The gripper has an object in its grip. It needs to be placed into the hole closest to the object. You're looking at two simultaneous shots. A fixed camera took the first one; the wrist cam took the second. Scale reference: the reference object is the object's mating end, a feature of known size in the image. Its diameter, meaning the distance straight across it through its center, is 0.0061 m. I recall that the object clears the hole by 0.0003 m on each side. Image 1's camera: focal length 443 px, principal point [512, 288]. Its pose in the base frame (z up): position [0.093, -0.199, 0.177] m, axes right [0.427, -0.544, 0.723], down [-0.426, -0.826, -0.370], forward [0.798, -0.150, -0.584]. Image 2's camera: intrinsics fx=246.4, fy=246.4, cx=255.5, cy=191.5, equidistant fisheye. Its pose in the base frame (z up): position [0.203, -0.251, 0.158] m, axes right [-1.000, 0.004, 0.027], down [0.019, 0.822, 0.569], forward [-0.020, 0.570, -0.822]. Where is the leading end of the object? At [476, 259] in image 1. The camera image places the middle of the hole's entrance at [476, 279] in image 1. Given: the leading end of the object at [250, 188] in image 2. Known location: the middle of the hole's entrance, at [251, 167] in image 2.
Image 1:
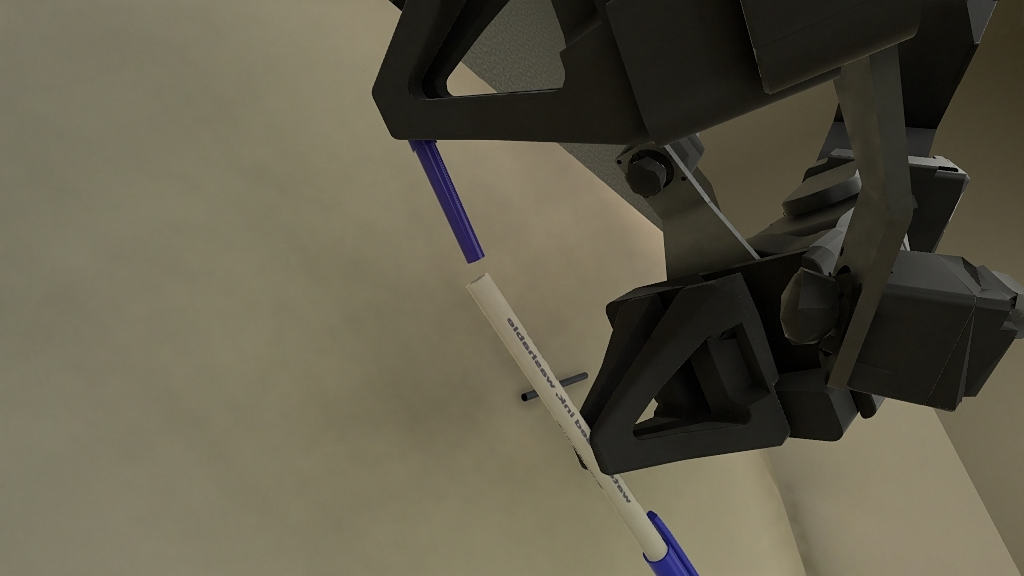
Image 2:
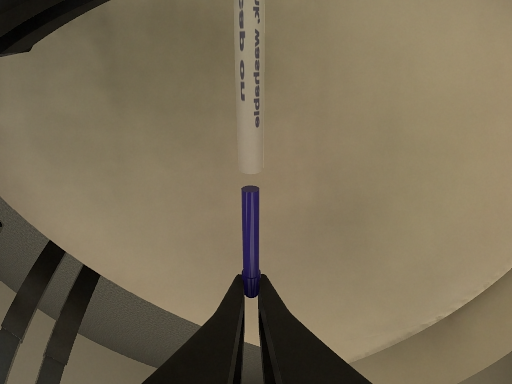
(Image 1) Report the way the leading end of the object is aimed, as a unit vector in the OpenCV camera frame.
[0.39, 0.89, 0.25]
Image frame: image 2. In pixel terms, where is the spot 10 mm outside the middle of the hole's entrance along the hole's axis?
[251, 192]
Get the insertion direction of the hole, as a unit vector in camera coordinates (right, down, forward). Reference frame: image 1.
[0.54, 0.83, 0.16]
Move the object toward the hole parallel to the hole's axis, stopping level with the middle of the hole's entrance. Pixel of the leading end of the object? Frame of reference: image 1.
[486, 274]
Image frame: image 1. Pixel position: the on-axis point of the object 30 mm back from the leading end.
[434, 168]
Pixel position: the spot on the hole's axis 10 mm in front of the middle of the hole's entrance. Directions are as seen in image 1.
[459, 253]
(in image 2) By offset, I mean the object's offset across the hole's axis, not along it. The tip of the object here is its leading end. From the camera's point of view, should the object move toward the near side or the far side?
Toward the far side.
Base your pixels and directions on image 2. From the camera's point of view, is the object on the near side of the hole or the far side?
The near side.
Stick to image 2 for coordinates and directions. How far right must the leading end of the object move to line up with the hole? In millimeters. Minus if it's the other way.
0.4
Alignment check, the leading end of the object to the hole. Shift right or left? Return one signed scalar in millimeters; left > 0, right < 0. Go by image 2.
-0.4
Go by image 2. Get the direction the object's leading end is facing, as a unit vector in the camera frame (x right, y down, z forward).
[0.00, -0.92, -0.40]
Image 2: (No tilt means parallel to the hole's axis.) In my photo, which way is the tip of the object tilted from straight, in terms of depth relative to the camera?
Away from the camera
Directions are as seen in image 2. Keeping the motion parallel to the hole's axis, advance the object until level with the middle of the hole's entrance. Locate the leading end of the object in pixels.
[250, 173]
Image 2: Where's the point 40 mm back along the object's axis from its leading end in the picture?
[251, 278]
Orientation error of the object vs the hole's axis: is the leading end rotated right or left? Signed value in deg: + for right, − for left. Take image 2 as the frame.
1
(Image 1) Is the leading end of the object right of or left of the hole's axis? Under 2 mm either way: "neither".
Right
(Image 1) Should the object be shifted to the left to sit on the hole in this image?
Yes
